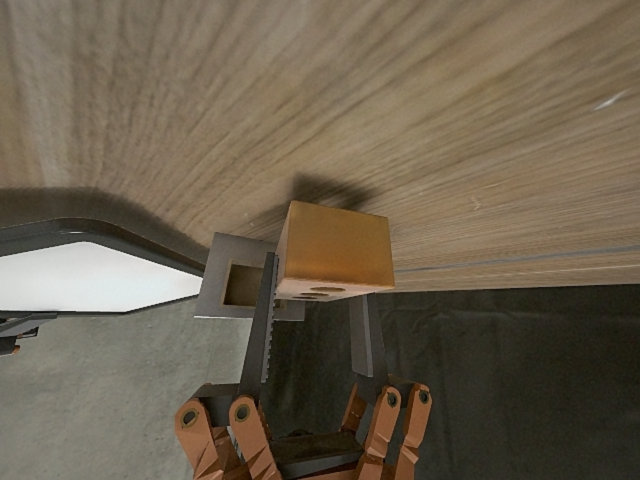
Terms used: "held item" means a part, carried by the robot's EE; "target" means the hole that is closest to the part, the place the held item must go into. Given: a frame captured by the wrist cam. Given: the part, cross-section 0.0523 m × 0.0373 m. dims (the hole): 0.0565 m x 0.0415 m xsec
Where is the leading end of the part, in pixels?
[300, 278]
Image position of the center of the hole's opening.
[258, 284]
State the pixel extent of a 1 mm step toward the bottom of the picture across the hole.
1.0
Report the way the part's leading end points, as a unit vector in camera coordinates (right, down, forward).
[-0.29, 0.34, 0.90]
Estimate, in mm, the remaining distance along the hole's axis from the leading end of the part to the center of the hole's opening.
Unclear when looking along the axis: roughly 21 to 43 mm. A look from the side would help.
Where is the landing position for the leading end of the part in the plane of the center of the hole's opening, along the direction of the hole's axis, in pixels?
[290, 283]
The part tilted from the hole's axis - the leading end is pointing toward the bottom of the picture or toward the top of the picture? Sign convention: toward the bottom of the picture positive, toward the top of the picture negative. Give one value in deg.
1
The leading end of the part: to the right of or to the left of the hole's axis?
Right
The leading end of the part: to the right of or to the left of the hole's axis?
Right
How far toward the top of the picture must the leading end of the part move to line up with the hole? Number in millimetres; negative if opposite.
-3.0
